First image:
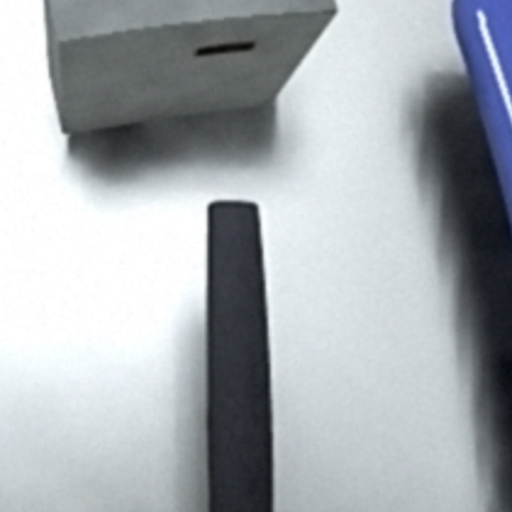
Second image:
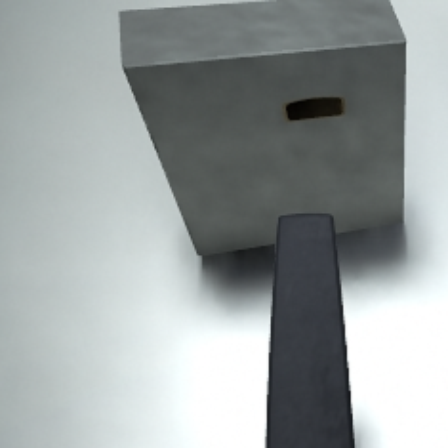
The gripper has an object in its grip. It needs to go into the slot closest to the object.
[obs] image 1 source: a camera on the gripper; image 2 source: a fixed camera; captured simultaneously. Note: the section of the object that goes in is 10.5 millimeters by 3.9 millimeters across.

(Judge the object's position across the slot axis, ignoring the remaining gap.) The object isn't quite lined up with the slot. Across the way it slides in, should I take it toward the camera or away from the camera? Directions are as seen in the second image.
away
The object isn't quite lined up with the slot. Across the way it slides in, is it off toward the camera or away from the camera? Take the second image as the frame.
toward
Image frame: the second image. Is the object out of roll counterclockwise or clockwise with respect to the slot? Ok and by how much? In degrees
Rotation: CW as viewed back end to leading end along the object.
Clockwise, 1 degree
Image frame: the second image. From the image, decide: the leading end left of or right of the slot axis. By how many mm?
Left, 6.6 mm
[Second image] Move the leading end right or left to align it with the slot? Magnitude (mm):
Right, 6.6 mm
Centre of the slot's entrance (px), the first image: (225, 48)
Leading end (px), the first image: (232, 201)
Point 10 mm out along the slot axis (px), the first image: (237, 92)
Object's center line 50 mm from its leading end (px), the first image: (239, 462)
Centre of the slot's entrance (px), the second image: (314, 108)
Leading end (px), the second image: (306, 215)
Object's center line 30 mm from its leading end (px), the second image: (308, 366)
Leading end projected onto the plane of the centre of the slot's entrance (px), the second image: (278, 98)
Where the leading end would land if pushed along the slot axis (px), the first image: (193, 45)
